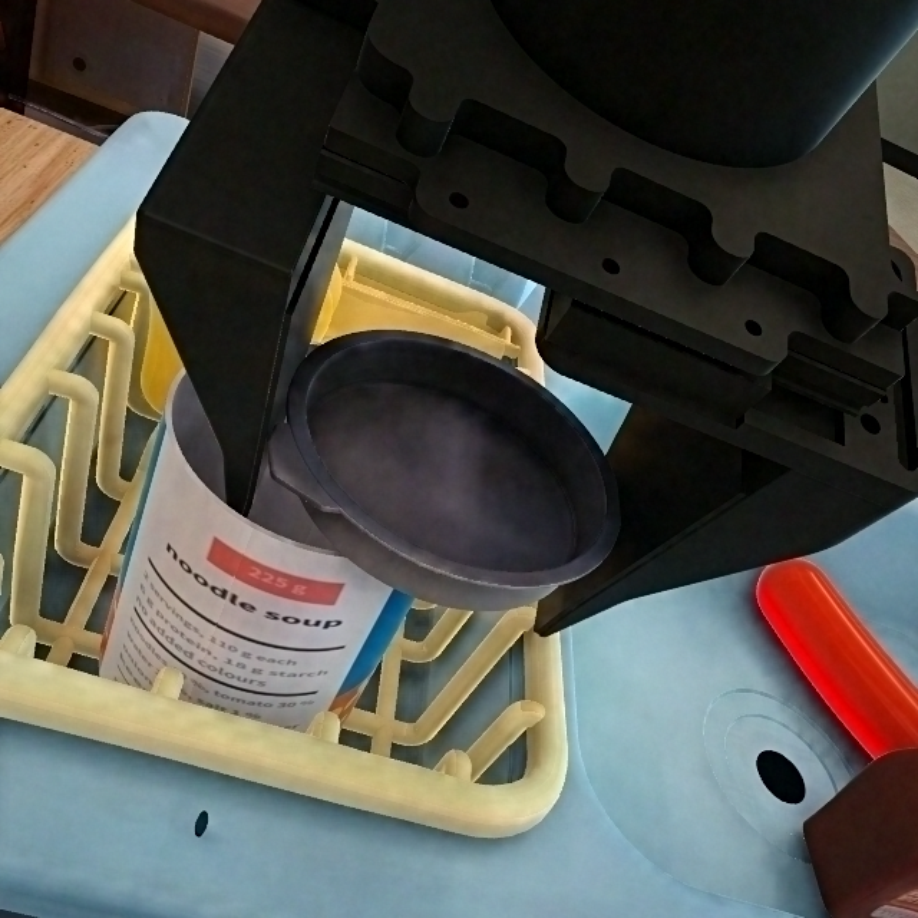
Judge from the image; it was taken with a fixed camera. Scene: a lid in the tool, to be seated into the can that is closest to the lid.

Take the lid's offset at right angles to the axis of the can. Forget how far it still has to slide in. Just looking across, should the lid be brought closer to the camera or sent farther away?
farther away

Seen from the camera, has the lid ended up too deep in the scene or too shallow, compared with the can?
Too shallow

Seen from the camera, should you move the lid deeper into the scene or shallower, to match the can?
Deeper

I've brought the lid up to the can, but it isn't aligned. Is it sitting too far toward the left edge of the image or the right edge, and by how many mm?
The right edge, 24 mm

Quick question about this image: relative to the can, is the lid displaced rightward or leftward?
It's displaced rightward.

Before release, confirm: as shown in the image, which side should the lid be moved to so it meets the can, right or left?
Left
